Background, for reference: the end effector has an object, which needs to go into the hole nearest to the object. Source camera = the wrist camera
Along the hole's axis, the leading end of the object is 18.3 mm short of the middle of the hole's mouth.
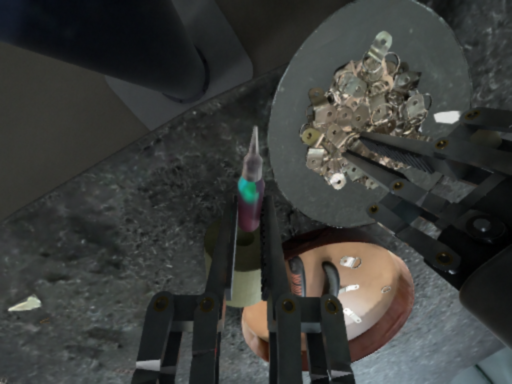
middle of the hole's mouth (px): (243, 237)
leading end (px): (248, 223)
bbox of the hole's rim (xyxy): [231, 229, 254, 246]
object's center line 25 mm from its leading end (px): (249, 203)
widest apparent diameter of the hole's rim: 23 px
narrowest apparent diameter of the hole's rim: 17 px
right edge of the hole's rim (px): (254, 238)
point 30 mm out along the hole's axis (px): (245, 210)
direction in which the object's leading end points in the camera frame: [-0.07, 0.70, 0.71]
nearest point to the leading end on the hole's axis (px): (244, 221)
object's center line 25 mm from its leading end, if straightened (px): (250, 198)
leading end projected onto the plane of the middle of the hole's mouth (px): (246, 239)

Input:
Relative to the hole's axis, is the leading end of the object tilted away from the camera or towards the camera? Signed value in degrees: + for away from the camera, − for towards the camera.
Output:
12.5

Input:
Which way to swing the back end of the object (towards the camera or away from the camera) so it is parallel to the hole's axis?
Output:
away

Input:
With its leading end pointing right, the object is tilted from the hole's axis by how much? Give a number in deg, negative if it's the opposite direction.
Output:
0.3

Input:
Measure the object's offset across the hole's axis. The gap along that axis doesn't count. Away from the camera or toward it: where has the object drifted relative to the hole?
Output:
Toward it

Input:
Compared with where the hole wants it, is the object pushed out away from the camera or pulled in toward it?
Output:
Pulled in
